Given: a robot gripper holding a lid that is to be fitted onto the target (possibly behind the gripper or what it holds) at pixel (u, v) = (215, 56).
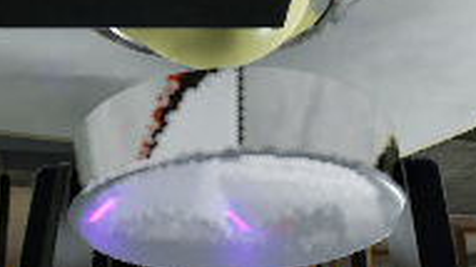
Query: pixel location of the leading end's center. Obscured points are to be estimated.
(235, 160)

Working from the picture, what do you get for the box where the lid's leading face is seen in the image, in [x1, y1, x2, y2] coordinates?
[74, 66, 395, 217]

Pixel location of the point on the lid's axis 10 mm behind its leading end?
(237, 206)

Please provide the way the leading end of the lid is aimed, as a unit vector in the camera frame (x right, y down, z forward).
[-0.03, -0.92, 0.40]

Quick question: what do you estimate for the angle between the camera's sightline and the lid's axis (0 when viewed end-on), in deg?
63

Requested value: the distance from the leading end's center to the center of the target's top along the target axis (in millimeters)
21.1

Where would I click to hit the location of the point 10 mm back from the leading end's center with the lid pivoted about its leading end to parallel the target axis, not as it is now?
(237, 208)

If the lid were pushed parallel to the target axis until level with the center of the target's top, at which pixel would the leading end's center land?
(231, 64)

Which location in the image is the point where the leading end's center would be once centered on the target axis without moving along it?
(218, 155)

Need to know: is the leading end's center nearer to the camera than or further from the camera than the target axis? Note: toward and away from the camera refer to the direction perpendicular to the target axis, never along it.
further

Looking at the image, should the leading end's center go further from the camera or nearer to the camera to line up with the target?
nearer

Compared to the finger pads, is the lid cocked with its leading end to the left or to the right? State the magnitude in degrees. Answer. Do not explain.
2° left

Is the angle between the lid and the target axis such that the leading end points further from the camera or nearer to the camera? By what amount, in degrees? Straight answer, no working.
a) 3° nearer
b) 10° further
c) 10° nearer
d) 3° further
b

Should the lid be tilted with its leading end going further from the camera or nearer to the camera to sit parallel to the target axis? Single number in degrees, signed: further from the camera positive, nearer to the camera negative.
-10
